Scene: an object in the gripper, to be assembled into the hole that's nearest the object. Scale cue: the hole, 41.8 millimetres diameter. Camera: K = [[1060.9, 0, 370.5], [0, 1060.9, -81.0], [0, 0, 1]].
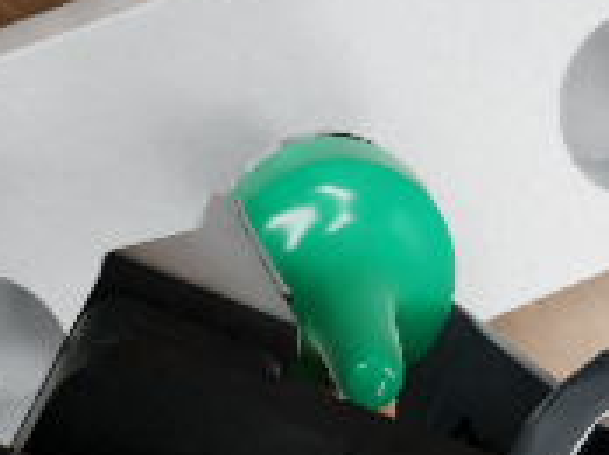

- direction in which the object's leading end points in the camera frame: [-0.16, -0.06, 0.98]
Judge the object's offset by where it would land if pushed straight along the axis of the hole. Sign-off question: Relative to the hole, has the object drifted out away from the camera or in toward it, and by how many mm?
In toward the camera, 6 mm
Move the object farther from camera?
Yes
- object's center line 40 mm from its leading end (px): (364, 358)
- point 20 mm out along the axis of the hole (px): (334, 277)
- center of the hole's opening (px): (322, 234)
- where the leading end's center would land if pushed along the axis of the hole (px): (315, 205)
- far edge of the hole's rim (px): (350, 330)
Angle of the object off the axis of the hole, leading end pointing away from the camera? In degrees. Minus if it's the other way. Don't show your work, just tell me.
+1
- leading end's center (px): (328, 251)
